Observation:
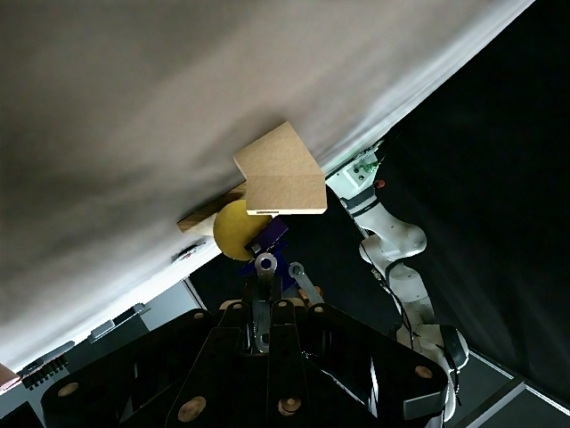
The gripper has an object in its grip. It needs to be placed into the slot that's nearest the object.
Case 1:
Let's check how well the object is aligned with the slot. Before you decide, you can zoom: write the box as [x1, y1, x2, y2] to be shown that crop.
[180, 180, 340, 340]
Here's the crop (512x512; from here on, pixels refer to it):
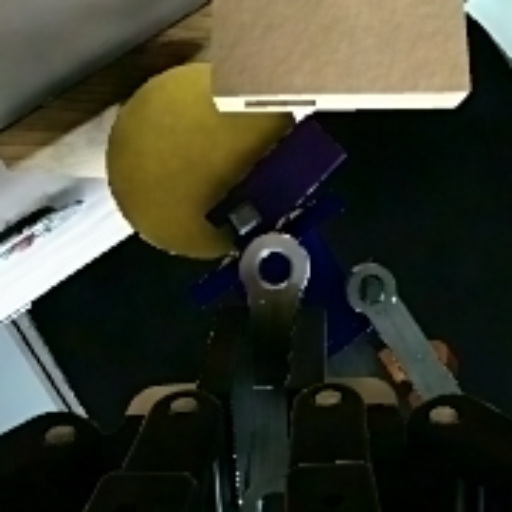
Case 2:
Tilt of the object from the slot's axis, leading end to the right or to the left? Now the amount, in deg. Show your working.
Leading end at (274, 233)
50 mm back along its center line: (277, 463)
If it were straight, that would be at (277, 465)
The difference has a component of 0.0 px to the left
At about 4.55 px/mm, that's 0.0 / 4.55 = 0.0 mm
Its back end leans asin(0.0 / 50) = 0° that way
So: 0°
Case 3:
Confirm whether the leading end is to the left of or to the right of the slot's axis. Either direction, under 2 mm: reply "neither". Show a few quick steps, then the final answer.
Leading end at (274, 233), slot at (279, 103)
Gap along the axis ≈ 30.3 mm
Pushed straight in, it lands at (273, 107)
Its miss has a component of 6.3 px to the left
Scale that way ≈ 4.13 px/mm
Offset = 6.3 / 4.13 = 1.5 mm
So: neither
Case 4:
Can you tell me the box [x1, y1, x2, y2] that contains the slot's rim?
[242, 99, 316, 108]
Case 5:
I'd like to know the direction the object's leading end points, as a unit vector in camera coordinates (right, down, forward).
[-0.03, -0.98, 0.20]
